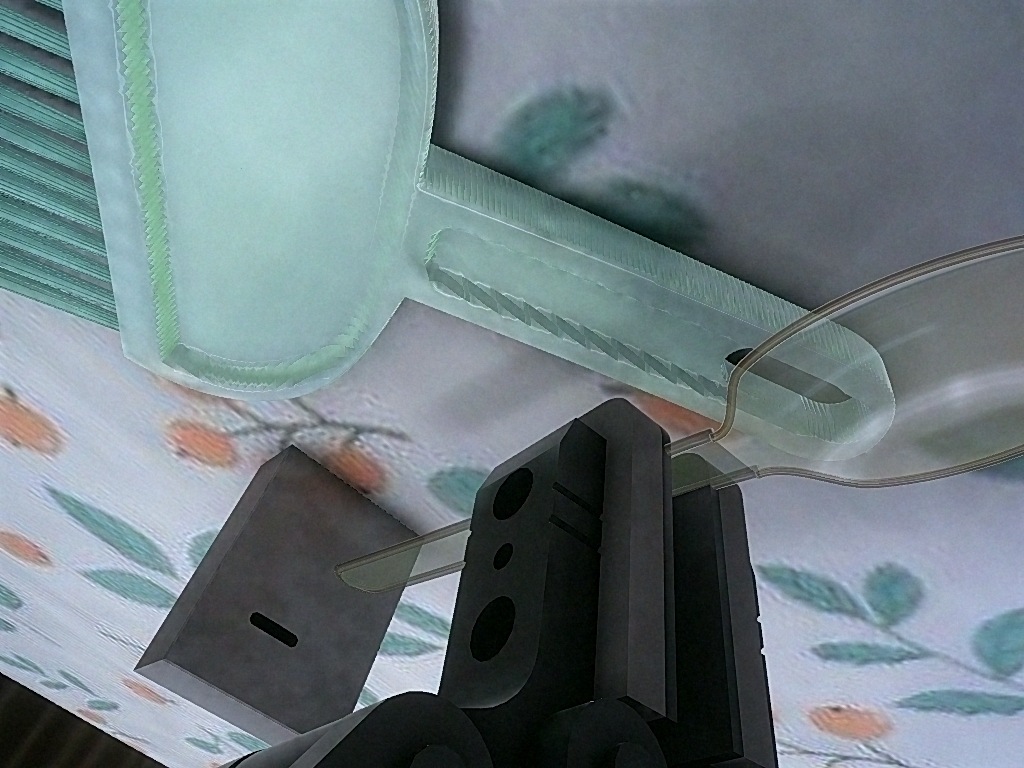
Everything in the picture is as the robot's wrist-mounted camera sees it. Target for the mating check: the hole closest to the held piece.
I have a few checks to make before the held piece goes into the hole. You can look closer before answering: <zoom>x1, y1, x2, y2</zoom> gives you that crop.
<zoom>260, 470, 530, 740</zoom>
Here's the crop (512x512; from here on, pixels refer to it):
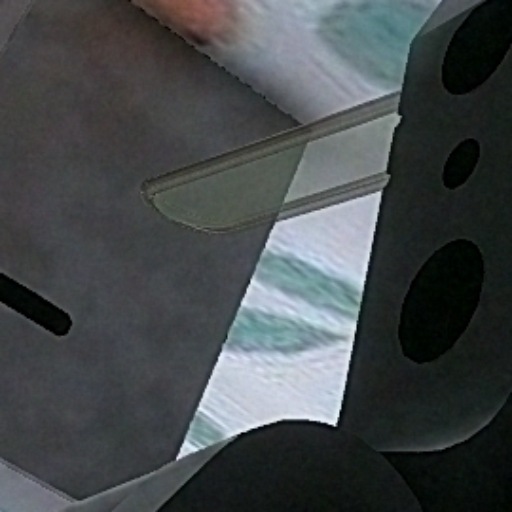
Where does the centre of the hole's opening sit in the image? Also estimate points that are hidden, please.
[27, 302]
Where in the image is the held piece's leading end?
[168, 214]
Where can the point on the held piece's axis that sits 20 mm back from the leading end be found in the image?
[281, 174]
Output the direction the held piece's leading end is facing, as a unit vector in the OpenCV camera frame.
[-0.65, 0.35, 0.68]
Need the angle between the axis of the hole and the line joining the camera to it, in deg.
26.2
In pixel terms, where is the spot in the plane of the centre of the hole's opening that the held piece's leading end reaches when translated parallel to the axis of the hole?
[30, 268]
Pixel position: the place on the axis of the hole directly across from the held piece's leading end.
[165, 253]
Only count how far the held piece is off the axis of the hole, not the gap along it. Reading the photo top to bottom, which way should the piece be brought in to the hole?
Toward the bottom
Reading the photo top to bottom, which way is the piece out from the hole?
Toward the top
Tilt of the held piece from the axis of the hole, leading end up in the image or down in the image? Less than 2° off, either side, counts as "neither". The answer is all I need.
neither
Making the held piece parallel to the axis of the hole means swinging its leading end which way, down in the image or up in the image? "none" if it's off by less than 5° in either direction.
none
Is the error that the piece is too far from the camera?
Yes
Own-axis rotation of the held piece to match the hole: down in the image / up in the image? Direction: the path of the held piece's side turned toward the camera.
Up
